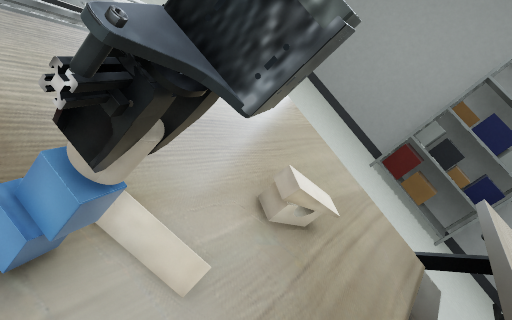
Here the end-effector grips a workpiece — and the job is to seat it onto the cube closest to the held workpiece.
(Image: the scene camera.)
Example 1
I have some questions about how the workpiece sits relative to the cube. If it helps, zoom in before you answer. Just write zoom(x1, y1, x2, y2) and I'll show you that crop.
zoom(10, 60, 200, 250)
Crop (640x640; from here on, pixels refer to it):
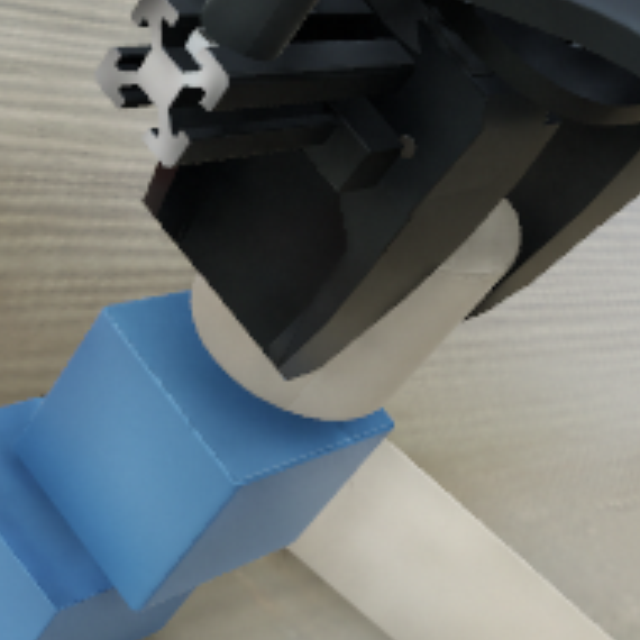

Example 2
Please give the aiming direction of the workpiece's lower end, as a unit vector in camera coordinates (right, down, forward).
[-0.68, 0.60, 0.43]

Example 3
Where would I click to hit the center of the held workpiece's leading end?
(300, 334)

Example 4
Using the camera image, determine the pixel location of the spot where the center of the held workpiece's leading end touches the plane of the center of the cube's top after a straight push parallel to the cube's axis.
(291, 345)

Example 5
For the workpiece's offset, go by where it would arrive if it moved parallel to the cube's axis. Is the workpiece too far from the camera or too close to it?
Too far from the camera, by 7 mm.

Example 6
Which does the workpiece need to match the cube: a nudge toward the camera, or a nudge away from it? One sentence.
It needs a nudge toward the camera.

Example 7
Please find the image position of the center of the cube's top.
(259, 368)

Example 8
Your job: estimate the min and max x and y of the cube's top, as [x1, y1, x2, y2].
[98, 269, 401, 487]

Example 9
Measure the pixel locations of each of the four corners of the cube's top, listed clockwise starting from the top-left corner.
(98, 303), (278, 269), (401, 425), (237, 487)

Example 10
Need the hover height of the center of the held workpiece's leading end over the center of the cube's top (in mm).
3 mm
